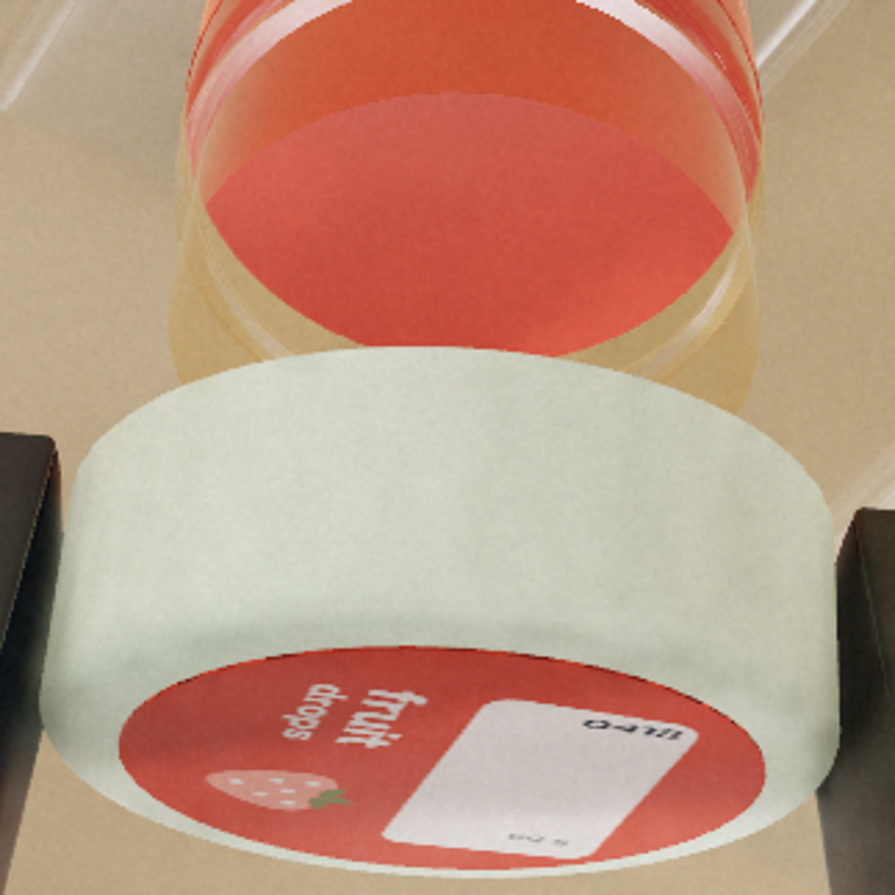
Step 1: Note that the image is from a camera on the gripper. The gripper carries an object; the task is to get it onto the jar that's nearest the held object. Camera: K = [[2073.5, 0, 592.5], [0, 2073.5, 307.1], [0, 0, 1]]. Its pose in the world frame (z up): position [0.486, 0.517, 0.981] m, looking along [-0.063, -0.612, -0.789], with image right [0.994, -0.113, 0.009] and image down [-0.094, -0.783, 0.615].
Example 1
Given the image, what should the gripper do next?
Swing the object's rear end 20° towards the camera, pivoting on its leading end. Move the object 2.4 mm towards the camera. Then push it straight on.

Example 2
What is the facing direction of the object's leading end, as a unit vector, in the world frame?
[0.07, 0.34, -0.94]

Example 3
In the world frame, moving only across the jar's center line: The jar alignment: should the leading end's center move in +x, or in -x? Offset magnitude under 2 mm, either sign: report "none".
none

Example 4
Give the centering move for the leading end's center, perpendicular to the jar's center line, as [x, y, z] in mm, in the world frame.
[0.3, 2.4, 0.0]

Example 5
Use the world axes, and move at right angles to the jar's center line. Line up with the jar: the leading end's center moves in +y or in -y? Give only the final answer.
+y

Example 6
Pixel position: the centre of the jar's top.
(465, 344)

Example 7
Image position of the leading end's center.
(455, 535)

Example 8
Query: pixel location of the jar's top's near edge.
(481, 91)

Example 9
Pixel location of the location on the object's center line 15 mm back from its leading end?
(443, 731)

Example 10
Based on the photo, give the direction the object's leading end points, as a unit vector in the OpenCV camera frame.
[0.02, -0.85, 0.53]

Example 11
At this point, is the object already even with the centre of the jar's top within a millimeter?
No

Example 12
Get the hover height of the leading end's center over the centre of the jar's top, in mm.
19.4 mm

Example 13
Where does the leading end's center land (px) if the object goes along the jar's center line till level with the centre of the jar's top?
(465, 367)

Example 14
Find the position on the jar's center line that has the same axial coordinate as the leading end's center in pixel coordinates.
(454, 512)

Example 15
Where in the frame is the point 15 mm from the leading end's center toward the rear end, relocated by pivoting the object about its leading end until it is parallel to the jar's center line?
(445, 691)
